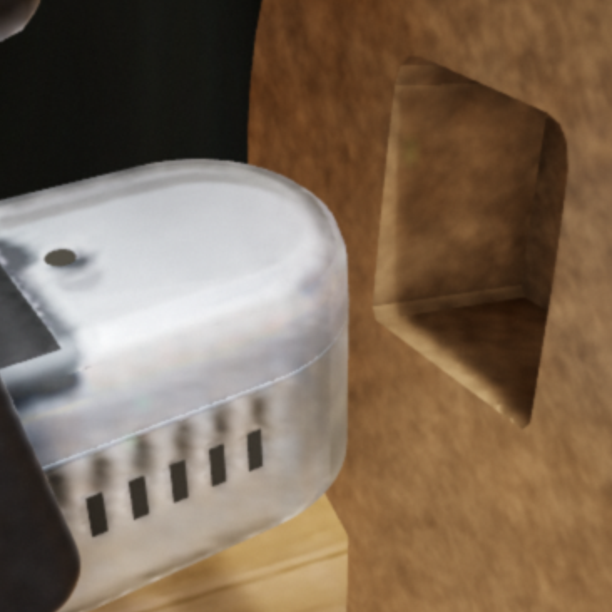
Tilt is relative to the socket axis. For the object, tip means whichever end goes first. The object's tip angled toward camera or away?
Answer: toward
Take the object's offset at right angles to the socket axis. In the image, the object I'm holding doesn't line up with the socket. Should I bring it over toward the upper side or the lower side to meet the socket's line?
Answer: upper
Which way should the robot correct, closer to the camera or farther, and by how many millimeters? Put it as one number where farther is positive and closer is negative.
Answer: -2.0 mm
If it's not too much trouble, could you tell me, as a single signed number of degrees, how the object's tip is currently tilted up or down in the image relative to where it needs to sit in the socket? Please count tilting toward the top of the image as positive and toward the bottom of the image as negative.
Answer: +10°
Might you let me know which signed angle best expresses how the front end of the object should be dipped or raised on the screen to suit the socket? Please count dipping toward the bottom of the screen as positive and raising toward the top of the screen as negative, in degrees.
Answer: +10°
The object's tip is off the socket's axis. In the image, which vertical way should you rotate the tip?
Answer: Down
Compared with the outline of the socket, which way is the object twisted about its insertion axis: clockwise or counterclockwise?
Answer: It's twisted clockwise.
